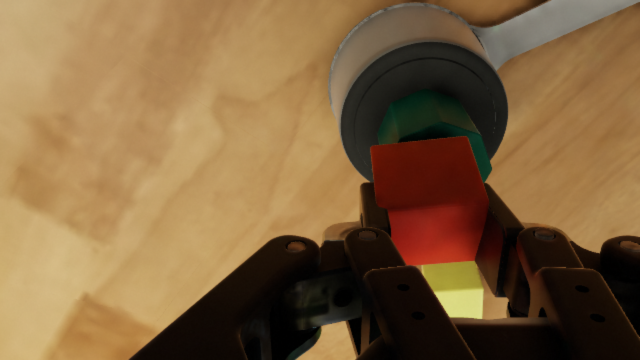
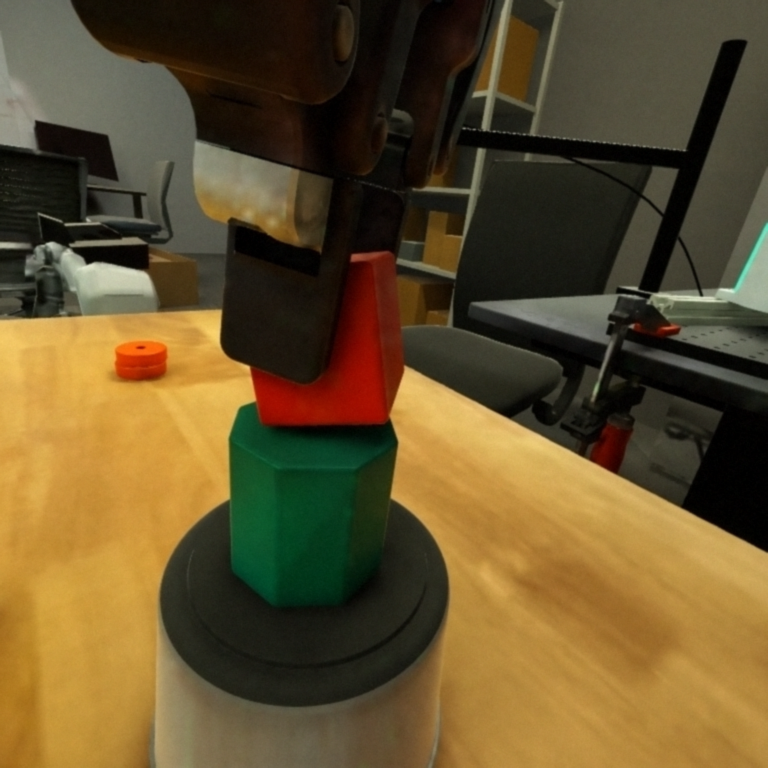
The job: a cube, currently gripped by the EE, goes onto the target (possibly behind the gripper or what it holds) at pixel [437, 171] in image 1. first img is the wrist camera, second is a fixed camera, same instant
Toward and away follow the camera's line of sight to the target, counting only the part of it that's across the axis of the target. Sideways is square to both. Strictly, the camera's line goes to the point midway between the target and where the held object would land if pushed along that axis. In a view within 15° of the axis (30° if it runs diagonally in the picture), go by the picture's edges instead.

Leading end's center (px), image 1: (418, 170)
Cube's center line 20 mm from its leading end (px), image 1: (426, 209)
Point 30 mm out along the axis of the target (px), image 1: (454, 216)
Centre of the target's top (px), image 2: (317, 422)
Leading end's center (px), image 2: (341, 397)
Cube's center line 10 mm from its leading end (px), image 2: (335, 358)
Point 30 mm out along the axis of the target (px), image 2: (324, 295)
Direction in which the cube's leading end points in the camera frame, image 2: [0.09, 0.94, 0.33]
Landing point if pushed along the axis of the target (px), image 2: (339, 412)
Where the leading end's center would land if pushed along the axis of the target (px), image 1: (417, 165)
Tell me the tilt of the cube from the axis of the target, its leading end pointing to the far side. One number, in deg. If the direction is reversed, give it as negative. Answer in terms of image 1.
-12
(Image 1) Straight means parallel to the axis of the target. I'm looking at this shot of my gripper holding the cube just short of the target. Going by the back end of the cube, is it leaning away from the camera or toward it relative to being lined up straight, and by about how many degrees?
Away from the camera, 12°
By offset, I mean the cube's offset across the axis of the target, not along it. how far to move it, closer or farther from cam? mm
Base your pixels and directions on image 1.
farther, 5.3 mm
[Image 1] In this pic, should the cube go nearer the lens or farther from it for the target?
Farther
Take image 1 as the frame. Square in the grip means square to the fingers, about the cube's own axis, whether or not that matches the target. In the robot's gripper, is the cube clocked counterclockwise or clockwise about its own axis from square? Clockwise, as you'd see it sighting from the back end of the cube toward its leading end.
Counterclockwise
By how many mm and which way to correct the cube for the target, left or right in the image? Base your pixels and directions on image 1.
6.3 mm right
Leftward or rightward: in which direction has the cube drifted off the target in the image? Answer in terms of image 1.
Leftward
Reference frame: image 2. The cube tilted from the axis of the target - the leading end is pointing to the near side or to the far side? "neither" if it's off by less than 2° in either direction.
Near side
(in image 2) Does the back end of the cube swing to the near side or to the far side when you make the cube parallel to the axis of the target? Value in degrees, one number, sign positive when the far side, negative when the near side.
-4
